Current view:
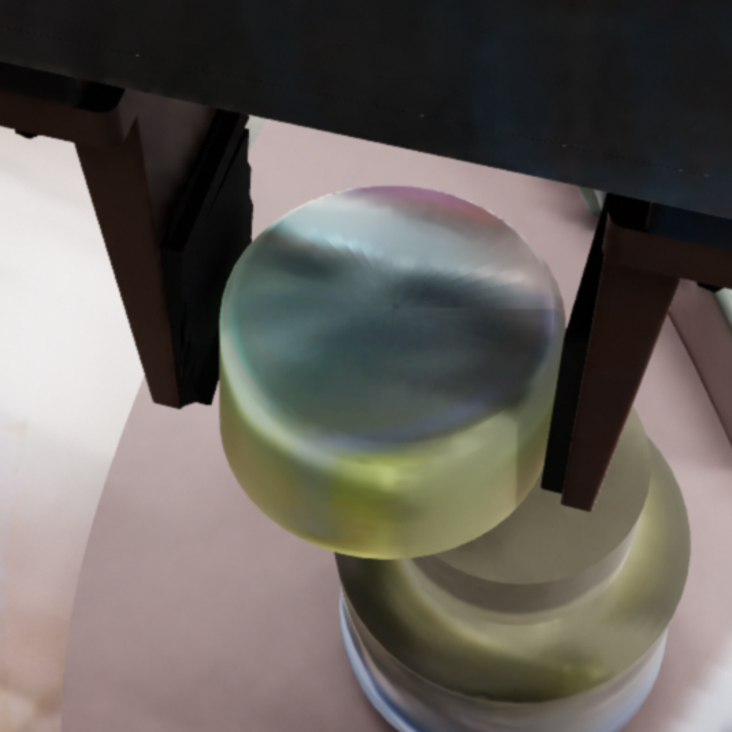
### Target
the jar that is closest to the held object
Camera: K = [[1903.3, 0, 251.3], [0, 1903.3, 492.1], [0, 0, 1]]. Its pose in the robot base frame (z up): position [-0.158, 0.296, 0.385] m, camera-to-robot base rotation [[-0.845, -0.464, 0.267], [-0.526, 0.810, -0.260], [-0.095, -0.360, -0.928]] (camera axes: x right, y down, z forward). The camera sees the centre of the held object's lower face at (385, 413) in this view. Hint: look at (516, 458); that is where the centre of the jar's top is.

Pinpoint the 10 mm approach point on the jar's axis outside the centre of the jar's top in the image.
(518, 431)
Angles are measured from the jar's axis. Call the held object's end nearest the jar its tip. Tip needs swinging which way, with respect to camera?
Away from the camera.
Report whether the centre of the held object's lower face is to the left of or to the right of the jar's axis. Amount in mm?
left, 18.6 mm
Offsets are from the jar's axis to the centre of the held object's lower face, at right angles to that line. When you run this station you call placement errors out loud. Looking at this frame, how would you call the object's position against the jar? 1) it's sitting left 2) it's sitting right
1
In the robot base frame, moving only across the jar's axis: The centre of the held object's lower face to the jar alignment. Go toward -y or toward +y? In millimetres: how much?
-y, 6.7 mm
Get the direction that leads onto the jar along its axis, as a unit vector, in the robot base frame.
[0.00, 0.00, -1.00]
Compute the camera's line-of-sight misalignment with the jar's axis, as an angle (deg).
22.2°
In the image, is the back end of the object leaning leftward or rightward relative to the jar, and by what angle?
Rightward, 3.5°
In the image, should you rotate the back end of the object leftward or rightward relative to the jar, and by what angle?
Leftward, 3.5°
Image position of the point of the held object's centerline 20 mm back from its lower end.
(390, 322)
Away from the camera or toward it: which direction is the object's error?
Away from the camera.
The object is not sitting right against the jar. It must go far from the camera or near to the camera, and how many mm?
Near to the camera, by 2.8 mm.
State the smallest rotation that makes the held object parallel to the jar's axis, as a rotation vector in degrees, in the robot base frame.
[-13, -4, 0]
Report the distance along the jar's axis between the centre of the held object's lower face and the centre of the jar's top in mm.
9.7 mm
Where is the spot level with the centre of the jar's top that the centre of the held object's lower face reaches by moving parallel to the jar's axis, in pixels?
(387, 439)
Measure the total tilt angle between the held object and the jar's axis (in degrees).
13.9°
